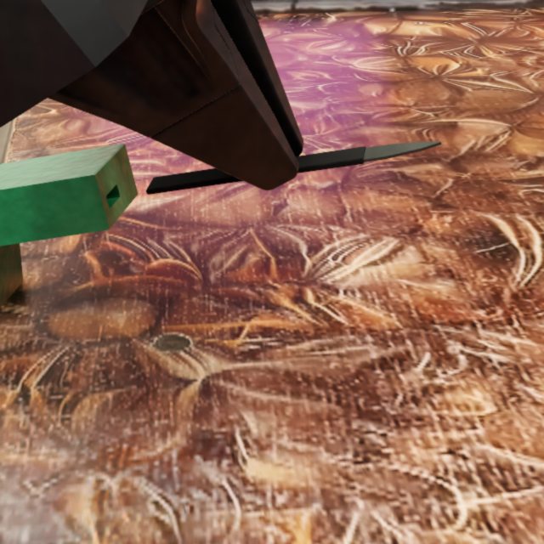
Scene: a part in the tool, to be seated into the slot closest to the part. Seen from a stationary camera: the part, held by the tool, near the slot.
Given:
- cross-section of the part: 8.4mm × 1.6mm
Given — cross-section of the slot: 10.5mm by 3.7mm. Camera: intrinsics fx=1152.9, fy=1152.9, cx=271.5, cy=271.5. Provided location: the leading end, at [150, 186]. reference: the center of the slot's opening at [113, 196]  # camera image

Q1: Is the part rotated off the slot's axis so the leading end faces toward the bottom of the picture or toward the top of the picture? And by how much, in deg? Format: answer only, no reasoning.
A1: Up, 1°
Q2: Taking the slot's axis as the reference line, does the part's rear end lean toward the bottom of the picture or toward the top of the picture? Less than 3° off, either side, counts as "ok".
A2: ok
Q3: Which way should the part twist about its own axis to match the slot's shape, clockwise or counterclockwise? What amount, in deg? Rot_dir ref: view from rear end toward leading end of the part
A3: Clockwise, 7°
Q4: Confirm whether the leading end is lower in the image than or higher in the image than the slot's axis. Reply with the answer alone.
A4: Higher
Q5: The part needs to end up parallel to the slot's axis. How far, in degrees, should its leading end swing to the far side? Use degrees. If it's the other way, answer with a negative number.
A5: -2
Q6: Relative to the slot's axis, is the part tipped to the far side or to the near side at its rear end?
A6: Near side
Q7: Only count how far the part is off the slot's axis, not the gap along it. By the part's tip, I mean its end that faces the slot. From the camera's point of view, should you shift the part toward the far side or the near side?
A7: The near side
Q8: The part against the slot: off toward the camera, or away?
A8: away
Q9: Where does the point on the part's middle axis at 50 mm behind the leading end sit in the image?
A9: [327, 160]
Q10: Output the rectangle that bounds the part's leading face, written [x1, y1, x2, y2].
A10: [145, 177, 154, 194]
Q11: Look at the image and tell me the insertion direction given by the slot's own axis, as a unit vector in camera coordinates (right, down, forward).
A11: [-0.97, 0.13, 0.22]
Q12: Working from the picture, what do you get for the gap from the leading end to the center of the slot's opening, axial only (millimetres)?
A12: 10 mm
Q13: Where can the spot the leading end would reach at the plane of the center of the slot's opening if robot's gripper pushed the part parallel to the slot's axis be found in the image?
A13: [115, 191]
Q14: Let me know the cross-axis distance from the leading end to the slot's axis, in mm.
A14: 3 mm
